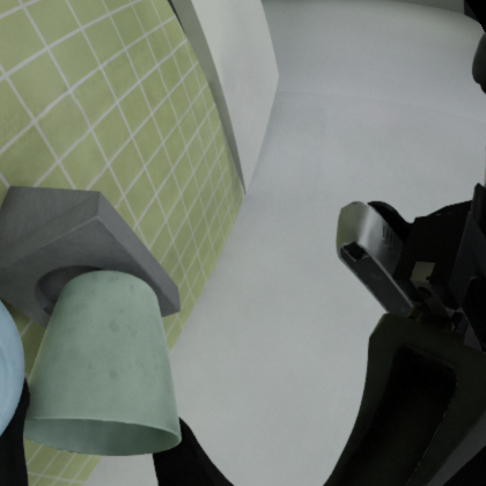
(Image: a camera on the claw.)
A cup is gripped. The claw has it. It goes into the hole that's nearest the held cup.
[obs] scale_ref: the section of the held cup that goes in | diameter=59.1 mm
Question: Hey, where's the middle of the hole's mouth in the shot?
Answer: [84, 299]

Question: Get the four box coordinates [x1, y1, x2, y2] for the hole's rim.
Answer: [34, 265, 134, 326]

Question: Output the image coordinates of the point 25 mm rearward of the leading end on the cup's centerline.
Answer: [105, 336]

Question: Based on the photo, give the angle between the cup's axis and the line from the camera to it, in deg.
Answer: 52°

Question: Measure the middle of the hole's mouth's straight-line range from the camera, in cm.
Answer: 19.5 cm

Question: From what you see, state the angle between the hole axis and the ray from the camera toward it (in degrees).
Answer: 54°

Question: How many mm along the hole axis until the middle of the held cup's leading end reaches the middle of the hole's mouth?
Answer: 3.6 mm

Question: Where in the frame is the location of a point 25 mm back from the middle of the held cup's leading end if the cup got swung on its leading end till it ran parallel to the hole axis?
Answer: [106, 336]

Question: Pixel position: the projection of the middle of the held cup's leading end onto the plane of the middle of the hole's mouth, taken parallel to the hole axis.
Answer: [108, 294]

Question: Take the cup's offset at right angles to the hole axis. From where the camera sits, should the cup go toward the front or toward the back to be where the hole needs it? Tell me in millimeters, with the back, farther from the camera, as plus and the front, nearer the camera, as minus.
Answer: +6.7 mm

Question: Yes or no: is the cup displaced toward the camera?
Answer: Yes

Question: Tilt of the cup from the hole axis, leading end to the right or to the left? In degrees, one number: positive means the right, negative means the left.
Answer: 0
